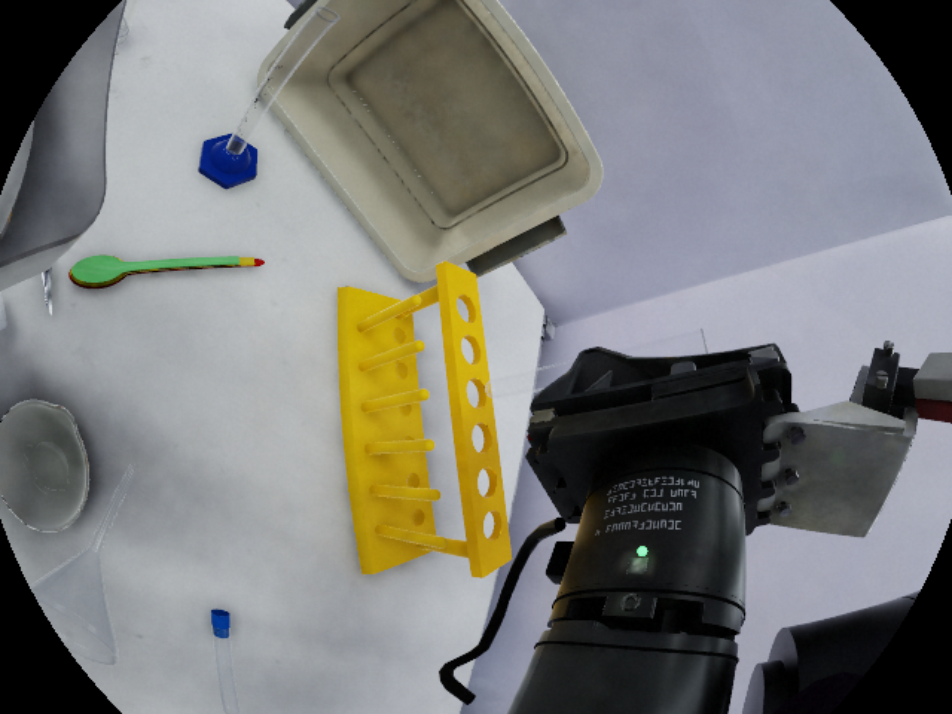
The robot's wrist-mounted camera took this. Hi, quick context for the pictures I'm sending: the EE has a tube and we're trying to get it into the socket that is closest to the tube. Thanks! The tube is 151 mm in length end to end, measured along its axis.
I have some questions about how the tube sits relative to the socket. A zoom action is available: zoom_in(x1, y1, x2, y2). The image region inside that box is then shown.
zoom_in(420, 340, 570, 490)
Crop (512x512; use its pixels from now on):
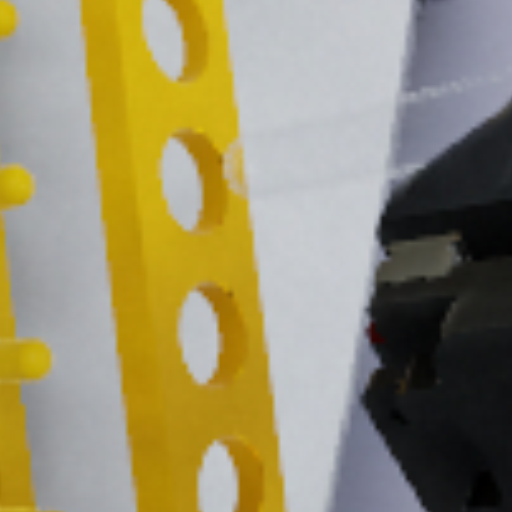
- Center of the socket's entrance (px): (196, 181)
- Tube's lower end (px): (230, 171)
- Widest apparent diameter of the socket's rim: 108 px
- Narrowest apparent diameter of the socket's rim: 64 px
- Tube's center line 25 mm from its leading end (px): (330, 150)
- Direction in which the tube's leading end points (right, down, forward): [-0.78, 0.22, 0.59]
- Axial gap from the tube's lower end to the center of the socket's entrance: 3 mm
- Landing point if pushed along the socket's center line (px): (219, 173)
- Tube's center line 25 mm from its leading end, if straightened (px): (330, 150)
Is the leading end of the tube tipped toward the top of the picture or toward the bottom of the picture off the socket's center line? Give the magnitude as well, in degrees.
0°
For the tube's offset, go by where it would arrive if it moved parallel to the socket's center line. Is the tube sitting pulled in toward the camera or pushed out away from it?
Pushed out away from the camera, 9 mm.
